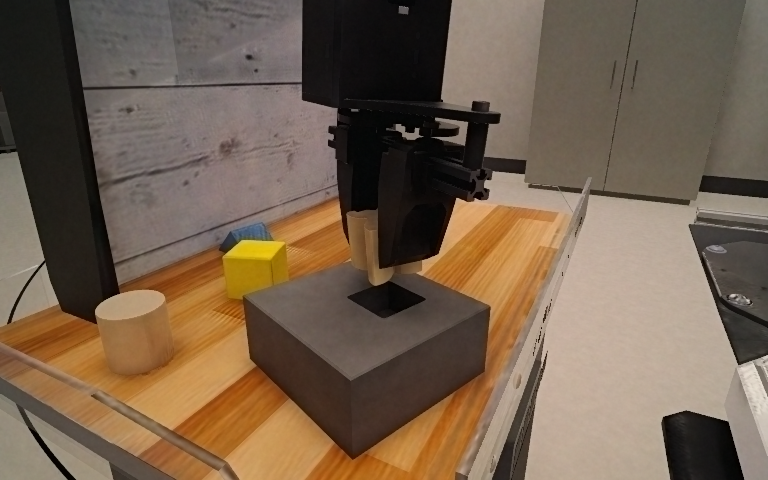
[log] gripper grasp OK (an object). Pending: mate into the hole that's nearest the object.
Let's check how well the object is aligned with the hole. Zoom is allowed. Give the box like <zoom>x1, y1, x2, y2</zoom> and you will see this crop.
<zoom>310, 220, 460, 370</zoom>
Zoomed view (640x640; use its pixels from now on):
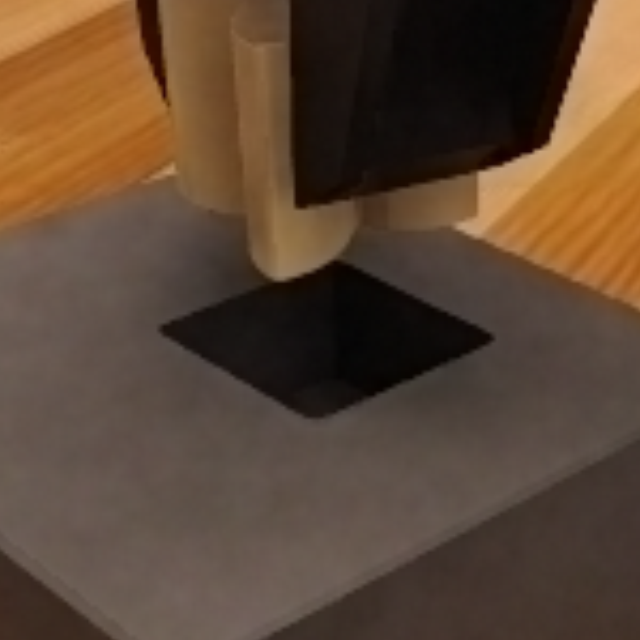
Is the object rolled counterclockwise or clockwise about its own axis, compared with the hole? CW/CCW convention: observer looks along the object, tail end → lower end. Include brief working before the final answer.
Across its lower end, its midline runs from (220, 234) to (424, 171)
Matched to the hole, that would run from (235, 245) to (408, 161)
So it's rolled about 13° clockwise
So: Clockwise
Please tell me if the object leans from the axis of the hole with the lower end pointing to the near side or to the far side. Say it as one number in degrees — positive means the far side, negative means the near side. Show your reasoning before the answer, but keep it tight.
If it were straight, the object would be seen about 66° from end-on
It's seen about 61° from end-on
Its tail end leans 66 - 61 = 5° to the near side, so its lower end points to the far side
So: 5
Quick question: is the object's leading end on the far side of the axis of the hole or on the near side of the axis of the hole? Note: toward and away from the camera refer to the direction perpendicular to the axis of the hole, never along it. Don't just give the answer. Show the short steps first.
Lower end at (325, 202), hole at (325, 333)
Gap along the axis ≈ 13.6 mm
Pushed straight in, it lands at (324, 318)
Its miss has a component of 15.0 px to the far side
Scale that way ≈ 4.35 px/mm
Offset = 15.0 / 4.35 = 3.4 mm
So: Far side
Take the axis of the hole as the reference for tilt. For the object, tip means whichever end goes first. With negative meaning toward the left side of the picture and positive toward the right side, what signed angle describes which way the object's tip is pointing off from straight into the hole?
+4°
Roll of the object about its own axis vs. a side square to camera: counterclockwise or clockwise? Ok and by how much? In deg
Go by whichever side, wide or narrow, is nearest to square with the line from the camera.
27° counterclockwise
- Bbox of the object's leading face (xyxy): [171, 129, 485, 286]
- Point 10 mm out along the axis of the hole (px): (326, 247)
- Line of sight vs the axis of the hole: 62°
